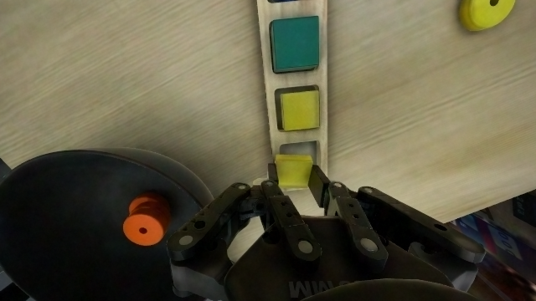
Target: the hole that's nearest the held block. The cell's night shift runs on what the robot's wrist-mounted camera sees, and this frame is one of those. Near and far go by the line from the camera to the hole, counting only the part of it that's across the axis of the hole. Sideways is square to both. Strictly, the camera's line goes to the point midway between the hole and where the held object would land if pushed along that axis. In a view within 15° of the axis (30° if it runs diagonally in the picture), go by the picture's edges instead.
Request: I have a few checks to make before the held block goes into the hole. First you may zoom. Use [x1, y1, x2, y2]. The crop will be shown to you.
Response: [240, 120, 340, 220]
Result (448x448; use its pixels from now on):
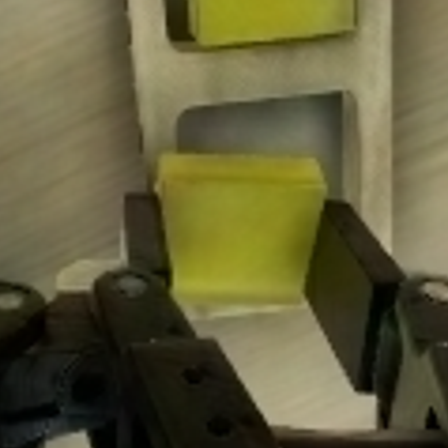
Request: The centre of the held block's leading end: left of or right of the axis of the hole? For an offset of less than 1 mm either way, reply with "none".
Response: left
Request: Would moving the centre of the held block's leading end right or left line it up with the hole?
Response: right
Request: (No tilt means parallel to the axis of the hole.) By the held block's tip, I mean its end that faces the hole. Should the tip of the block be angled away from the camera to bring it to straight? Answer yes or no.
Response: yes
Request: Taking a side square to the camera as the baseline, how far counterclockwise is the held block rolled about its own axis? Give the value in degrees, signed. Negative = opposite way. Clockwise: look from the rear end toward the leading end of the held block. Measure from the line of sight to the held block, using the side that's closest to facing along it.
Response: -17
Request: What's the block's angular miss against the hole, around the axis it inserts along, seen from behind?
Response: 9 degrees clockwise
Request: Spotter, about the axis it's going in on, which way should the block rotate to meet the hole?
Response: Counterclockwise
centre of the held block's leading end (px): x=228, y=215
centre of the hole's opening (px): x=270, y=185
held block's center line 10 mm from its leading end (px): x=234, y=245
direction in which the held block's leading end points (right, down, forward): [-0.02, -0.53, 0.85]
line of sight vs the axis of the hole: 24°
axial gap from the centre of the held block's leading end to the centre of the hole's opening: 5.0 mm
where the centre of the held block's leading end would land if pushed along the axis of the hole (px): x=224, y=207
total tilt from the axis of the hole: 15°
